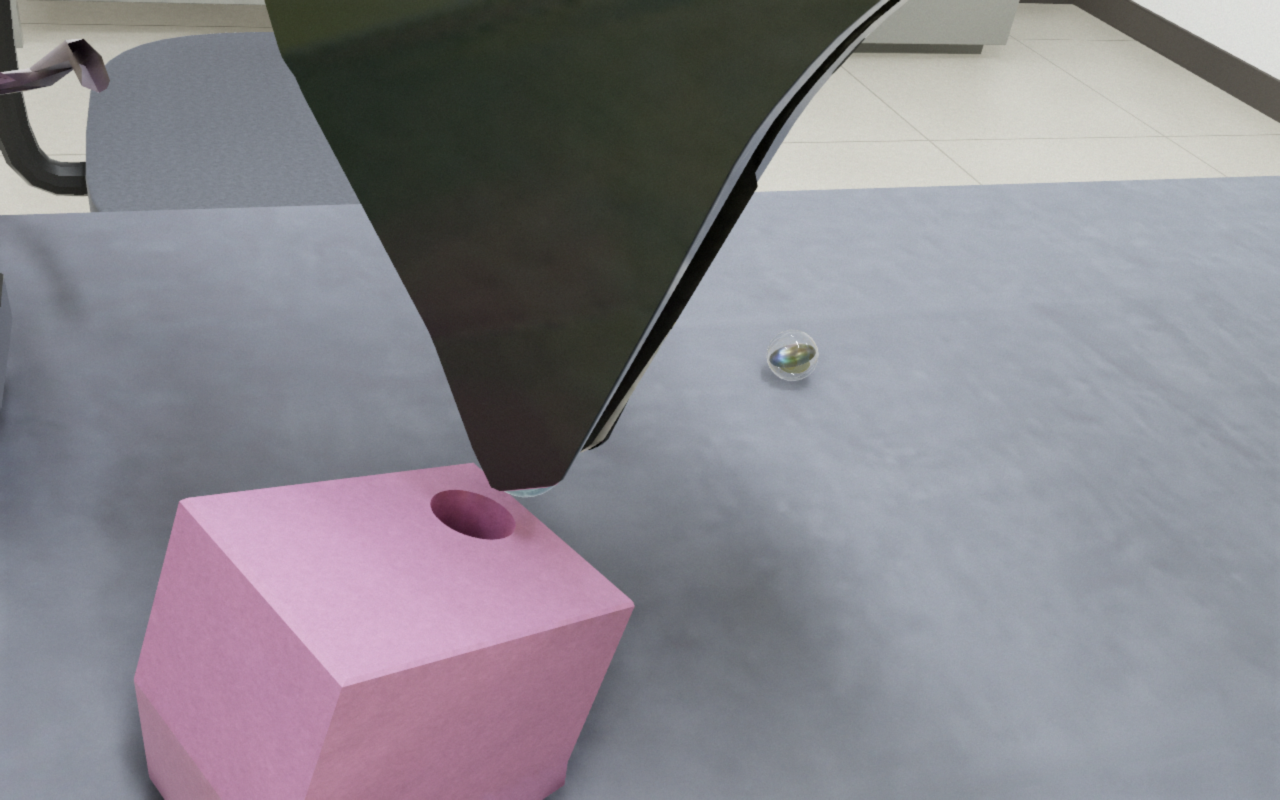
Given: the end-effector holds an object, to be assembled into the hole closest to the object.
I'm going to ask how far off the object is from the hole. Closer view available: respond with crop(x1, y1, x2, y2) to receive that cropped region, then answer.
crop(400, 380, 630, 610)
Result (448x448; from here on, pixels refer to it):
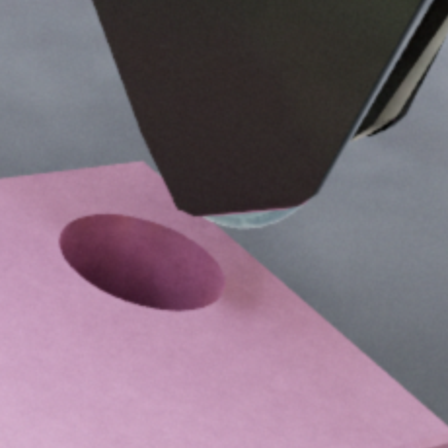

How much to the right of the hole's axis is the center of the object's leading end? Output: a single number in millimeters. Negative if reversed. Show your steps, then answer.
Leading end at (231,219), hole at (143,261)
Gap along the axis ≈ 4.4 mm
Pushed straight in, it lands at (215,262)
Its miss has a component of 68.3 px to the right
Scale that way ≈ 11.78 px/mm
Offset = 68.3 / 11.78 = 5.8 mm
Final answer: +5.8

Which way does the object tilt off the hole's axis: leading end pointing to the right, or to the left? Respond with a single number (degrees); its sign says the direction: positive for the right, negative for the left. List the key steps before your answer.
Leading end at (231,219)
10 mm back along its center line: (251,112)
If it were straight, that would be at (268,119)
The difference has a component of 18.1 px to the left
At about 11.93 px/mm, that's 18.1 / 11.93 = 1.5 mm
Its rear end leans asin(1.5 / 10) = 9° that way, so its leading end points to the right
Final answer: +9

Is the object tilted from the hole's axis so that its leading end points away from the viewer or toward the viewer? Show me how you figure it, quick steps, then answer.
Leading end at (231,219)
10 mm back along its center line: (251,112)
If it were straight, that would be at (268,119)
The difference has a component of 2.5 px away from the viewer
At about 4.94 px/mm, that's 2.5 / 4.94 = 0.5 mm
Its rear end leans asin(0.5 / 10) = 3° that way, so its leading end points toward the viewer
Final answer: Toward

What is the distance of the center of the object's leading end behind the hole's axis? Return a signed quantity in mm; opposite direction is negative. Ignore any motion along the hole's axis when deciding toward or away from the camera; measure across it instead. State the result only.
+4.1

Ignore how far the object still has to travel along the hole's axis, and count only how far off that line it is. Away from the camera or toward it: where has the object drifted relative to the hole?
Away from it
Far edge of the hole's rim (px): (158,223)
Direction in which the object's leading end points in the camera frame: [-0.20, 0.93, 0.32]
